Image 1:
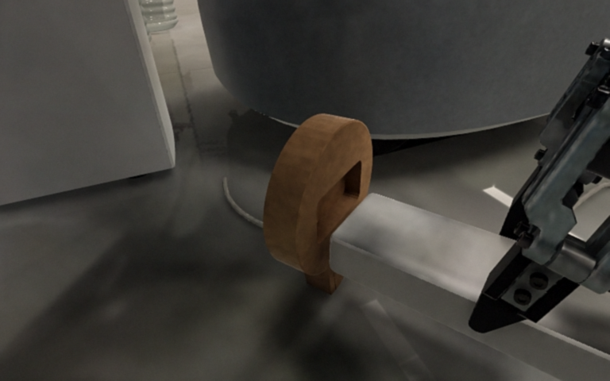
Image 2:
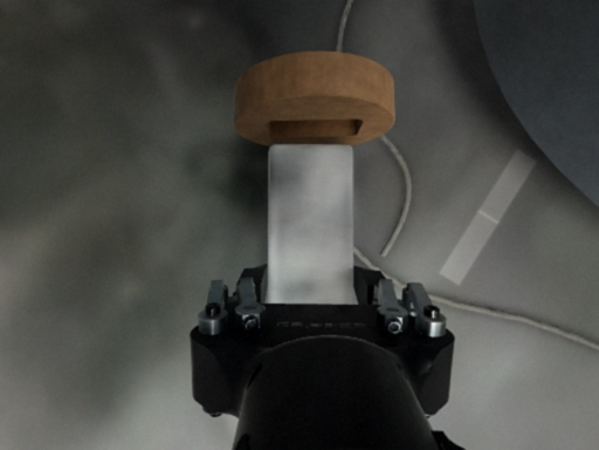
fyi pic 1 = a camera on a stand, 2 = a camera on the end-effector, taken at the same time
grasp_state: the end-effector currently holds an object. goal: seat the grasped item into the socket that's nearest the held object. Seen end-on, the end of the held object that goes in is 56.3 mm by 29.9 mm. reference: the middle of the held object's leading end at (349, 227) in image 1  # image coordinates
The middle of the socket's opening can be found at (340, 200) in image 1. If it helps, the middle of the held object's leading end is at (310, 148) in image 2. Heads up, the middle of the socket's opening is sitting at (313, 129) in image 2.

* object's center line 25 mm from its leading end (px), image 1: (385, 242)
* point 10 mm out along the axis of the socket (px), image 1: (355, 204)
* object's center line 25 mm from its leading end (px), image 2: (310, 184)
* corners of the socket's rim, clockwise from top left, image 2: (264, 120), (364, 118), (356, 136), (270, 137)
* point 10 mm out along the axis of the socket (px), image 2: (314, 144)
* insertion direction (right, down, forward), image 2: [-0.02, -1.00, 0.05]
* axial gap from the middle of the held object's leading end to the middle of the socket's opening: 0.7 cm
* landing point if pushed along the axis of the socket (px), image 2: (310, 137)
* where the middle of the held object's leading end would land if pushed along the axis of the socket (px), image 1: (338, 224)
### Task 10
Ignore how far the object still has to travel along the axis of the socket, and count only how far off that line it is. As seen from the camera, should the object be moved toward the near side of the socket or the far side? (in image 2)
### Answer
near
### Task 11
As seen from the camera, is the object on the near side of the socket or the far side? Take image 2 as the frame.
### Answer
far
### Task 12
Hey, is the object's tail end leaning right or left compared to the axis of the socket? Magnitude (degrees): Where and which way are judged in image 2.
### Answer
1° left
